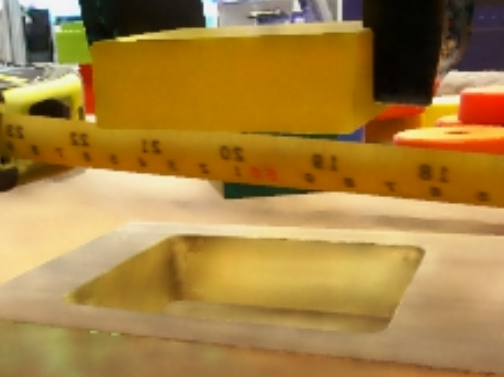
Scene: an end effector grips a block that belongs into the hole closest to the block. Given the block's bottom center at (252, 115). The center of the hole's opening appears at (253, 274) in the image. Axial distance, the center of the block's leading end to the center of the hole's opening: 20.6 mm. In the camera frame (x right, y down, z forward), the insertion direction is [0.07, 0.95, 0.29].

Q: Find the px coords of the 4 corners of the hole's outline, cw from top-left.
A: (54, 306), (172, 234), (428, 245), (384, 338)
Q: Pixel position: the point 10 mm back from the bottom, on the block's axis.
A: (252, 34)
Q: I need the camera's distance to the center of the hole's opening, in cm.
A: 11.1 cm
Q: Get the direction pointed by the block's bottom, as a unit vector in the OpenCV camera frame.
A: [0.06, 0.94, 0.34]
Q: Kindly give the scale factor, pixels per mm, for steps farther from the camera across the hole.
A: 2.1
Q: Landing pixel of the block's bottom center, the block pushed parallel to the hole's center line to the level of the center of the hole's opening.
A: (255, 269)
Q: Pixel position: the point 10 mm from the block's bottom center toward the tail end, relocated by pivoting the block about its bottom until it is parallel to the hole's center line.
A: (251, 34)
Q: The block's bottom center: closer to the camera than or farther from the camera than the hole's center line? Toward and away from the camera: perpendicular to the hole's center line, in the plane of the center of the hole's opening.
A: farther
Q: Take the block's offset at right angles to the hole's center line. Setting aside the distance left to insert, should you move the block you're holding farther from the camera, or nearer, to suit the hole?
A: Nearer
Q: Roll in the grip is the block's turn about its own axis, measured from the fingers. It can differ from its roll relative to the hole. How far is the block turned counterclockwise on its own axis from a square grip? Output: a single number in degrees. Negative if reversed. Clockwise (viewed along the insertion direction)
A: 7
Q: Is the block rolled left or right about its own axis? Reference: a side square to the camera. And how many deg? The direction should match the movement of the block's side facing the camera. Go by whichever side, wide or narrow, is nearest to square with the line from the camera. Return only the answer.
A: left, 19 degrees
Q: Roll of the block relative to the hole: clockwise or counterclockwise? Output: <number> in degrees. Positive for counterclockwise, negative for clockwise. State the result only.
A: -1
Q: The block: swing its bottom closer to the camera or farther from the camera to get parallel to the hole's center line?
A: closer
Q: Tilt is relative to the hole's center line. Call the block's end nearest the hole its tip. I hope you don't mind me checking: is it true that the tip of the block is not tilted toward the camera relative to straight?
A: Yes
